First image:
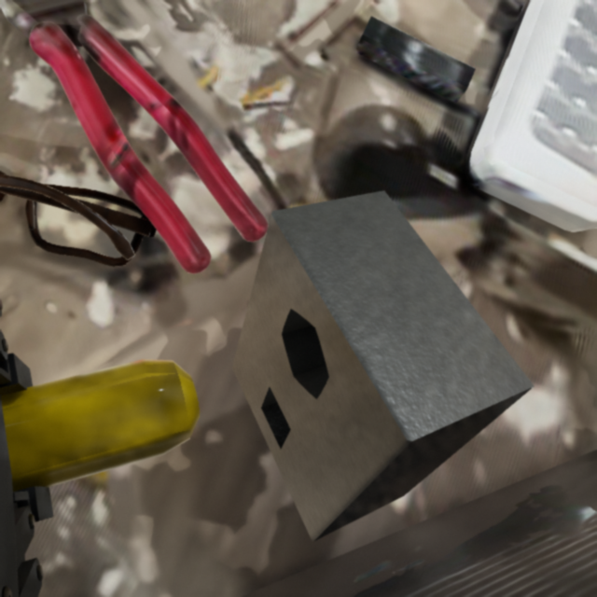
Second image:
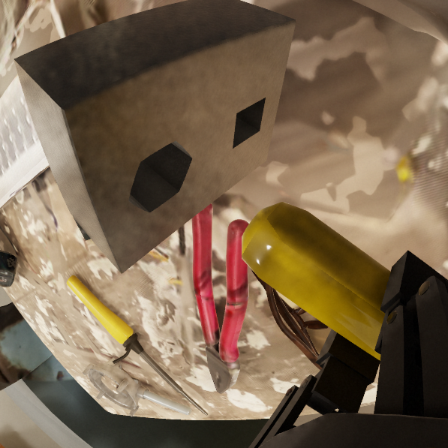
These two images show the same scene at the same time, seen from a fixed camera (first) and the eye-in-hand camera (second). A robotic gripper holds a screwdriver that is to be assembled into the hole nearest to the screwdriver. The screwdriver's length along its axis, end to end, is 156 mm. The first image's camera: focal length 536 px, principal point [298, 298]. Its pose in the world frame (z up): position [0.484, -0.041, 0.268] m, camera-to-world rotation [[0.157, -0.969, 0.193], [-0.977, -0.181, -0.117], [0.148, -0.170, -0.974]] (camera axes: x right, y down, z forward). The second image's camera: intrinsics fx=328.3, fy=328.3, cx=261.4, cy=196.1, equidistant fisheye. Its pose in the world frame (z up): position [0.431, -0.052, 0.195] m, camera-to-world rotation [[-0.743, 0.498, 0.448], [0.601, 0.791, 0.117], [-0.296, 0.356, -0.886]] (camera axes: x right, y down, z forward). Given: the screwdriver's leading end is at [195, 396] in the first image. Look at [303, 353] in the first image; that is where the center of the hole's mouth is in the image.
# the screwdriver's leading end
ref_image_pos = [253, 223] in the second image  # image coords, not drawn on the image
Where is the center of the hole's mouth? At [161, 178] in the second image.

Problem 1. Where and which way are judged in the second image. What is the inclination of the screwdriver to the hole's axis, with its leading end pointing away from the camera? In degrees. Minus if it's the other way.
-8
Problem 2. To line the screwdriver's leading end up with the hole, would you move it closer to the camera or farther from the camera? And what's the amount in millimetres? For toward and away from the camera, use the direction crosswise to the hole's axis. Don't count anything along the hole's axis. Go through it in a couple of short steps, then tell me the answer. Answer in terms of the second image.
The second image: leading end at [253, 223], hole at [161, 178]
The first image: leading end at [195, 396], hole at [303, 353]
Let g be the gap along the axis, d the offset away from the second image's camera, and s the offset downward in the second image
s ≈ -6.7 mm
In the second image it looks 30.2 mm out along the axis: 0.82 g + 0.57 d + 0.02 s = 30.2
In the first image it looks 2.1 mm across the axis (down is positive): -0.56 d - 0.83 s = 2.1
Solving: g = 32.7 mm, d = 6.2 mm
Answer: closer, 6.2 mm
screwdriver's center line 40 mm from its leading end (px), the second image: [357, 299]
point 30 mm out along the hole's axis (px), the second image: [227, 231]
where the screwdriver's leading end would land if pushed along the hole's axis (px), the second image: [181, 169]
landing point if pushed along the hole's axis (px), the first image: [294, 363]
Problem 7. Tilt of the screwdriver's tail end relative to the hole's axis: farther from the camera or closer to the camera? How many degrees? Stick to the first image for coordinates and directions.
farther, 7°
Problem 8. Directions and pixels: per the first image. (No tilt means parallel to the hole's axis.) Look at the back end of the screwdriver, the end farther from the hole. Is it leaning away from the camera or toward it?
Away
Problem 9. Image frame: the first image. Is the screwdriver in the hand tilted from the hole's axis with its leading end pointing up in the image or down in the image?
down
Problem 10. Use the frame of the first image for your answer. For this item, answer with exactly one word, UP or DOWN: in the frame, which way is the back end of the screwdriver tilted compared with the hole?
UP
